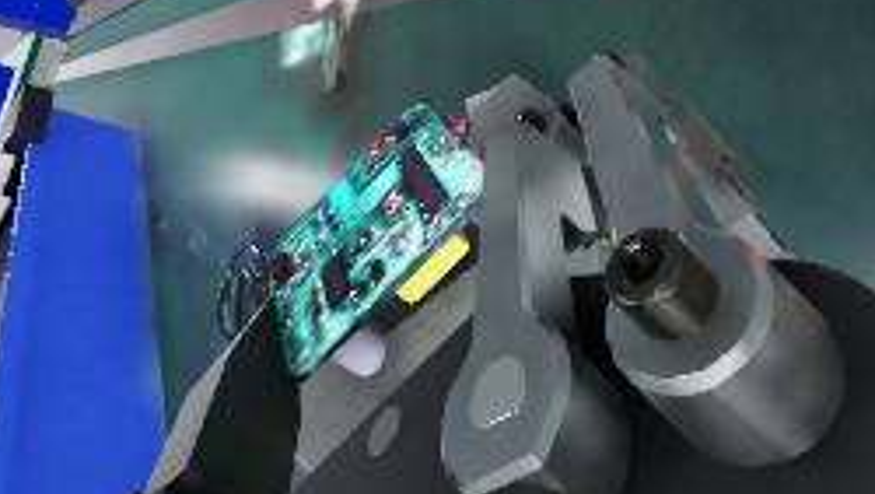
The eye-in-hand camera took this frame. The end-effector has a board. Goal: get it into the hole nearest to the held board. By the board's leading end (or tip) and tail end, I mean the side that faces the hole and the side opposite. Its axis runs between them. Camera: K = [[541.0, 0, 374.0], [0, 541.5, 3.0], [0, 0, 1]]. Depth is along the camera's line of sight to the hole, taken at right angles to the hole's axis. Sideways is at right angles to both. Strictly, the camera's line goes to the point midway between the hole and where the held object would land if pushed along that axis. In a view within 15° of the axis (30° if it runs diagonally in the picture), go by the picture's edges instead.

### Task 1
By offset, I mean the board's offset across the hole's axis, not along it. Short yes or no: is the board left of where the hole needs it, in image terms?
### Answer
No
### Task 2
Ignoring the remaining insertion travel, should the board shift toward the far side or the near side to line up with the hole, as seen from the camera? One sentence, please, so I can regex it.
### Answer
It should shift toward the far side.
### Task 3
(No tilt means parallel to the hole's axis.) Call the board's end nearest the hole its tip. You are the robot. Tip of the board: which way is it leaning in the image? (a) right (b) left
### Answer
a
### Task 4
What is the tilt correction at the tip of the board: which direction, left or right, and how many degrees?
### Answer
Left, 8°
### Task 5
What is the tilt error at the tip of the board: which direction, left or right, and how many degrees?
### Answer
Right, 8°
